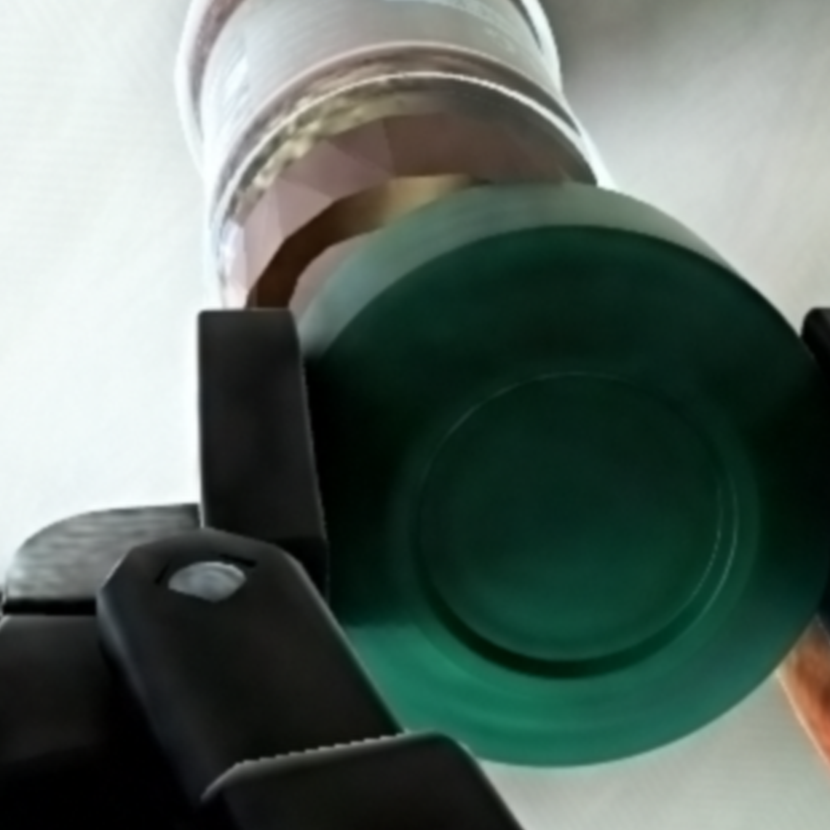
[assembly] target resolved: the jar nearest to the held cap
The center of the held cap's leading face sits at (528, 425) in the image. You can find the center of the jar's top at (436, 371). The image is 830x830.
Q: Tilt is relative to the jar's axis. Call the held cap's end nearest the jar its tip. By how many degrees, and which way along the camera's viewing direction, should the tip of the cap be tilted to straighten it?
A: 5° toward the camera

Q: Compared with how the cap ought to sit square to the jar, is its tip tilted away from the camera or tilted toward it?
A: Away from the camera
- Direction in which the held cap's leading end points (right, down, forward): [-0.02, -0.19, 0.98]
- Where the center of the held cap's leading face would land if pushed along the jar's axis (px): (502, 347)

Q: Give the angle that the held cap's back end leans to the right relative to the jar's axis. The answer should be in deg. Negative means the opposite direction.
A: 2

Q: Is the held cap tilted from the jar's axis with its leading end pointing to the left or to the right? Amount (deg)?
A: 2° left
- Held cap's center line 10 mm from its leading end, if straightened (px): (547, 486)
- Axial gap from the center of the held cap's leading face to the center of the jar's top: 15 mm
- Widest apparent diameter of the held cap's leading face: 513 px
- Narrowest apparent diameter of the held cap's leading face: 480 px
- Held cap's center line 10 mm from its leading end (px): (550, 475)

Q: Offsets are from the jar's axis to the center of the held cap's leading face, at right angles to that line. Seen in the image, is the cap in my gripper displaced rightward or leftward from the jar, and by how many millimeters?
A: Rightward, 6 mm

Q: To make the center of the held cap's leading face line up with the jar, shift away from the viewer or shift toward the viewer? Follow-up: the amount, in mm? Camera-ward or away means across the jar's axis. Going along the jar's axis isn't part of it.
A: 1 mm away
